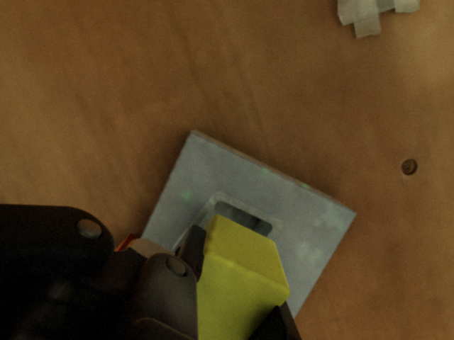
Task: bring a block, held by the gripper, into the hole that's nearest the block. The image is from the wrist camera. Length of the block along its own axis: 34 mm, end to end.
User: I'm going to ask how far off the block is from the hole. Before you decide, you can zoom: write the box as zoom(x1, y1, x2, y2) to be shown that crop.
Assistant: zoom(150, 140, 350, 340)
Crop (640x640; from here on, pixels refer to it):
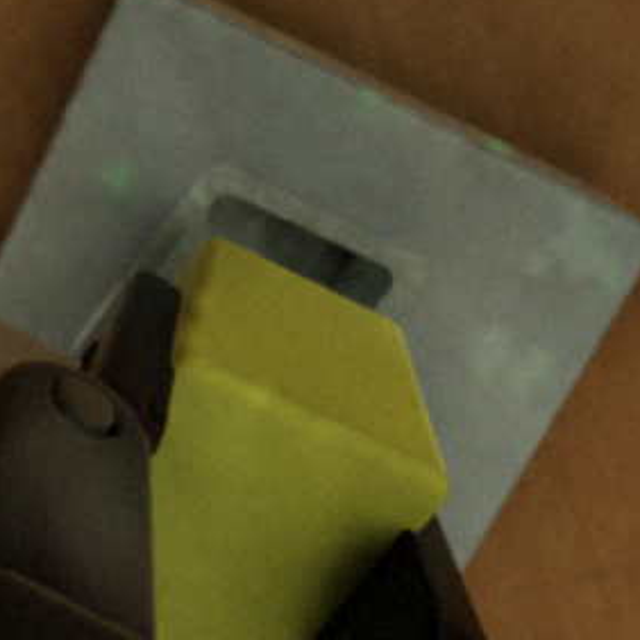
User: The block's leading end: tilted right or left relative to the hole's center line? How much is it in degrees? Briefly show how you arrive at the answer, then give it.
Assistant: Leading end at (243, 358)
30 mm back along its center line: (230, 501)
If it were straight, that would be at (248, 503)
The difference has a component of 17.4 px left
At about 10.27 px/mm, that's 17.4 / 10.27 = 1.7 mm
Its rear end leans asin(1.7 / 30) = 3° that way, so its leading end points right
Final answer: right, 3 degrees
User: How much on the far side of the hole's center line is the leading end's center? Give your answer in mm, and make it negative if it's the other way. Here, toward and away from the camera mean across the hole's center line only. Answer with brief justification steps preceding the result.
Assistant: Leading end at (243, 358), hole at (250, 310)
Gap along the axis ≈ 14.4 mm
Pushed straight in, it lands at (241, 313)
Its miss has a component of 2.6 px away from the camera
Scale that way ≈ 6.38 px/mm
Offset = 2.6 / 6.38 = 0.4 mm
Final answer: 0.4
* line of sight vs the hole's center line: 24 degrees
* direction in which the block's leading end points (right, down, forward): [0.04, -0.17, 0.99]
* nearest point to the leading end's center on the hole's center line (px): (252, 355)
